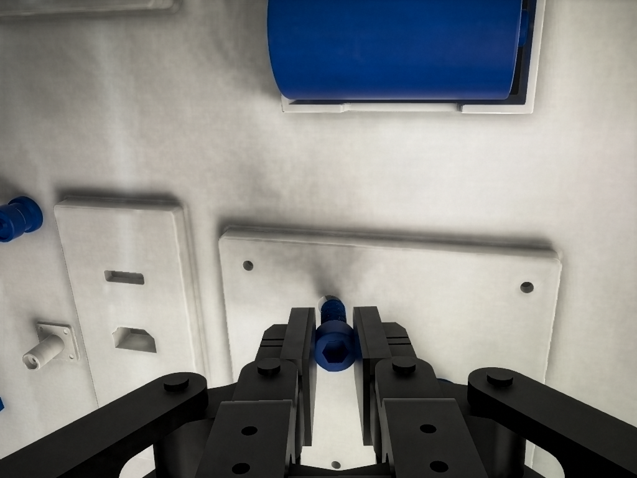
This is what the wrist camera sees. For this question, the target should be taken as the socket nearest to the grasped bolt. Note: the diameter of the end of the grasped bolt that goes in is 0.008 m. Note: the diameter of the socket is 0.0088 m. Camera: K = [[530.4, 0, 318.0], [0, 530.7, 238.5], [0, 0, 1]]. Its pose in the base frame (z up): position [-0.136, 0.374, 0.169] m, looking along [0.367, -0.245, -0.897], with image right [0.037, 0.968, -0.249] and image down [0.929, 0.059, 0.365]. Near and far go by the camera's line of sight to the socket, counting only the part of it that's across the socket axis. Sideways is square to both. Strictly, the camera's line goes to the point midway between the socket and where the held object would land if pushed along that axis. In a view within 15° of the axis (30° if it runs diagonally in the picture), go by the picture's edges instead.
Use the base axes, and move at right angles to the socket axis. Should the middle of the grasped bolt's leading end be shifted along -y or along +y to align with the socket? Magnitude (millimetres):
-y, 2.0 mm
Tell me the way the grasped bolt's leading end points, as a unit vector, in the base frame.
[0.08, -0.25, -0.97]
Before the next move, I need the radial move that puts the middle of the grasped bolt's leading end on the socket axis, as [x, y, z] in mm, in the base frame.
[1.7, -2.0, 0.0]
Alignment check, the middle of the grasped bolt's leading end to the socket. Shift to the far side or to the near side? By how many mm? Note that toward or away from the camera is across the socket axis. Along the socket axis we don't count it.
far side, 2.4 mm
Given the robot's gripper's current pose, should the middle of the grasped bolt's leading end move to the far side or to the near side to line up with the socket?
far side
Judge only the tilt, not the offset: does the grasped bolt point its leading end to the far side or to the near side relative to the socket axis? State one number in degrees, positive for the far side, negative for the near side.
10.3
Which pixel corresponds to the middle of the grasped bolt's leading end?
(333, 310)
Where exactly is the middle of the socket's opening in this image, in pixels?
(330, 307)
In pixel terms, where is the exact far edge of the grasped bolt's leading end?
(328, 320)
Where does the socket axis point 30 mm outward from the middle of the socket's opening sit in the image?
(306, 356)
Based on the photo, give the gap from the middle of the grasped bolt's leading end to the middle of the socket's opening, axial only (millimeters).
4.9 mm
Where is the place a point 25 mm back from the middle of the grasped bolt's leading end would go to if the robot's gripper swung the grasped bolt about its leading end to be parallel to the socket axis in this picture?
(313, 352)
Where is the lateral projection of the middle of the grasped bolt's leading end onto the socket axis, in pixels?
(327, 314)
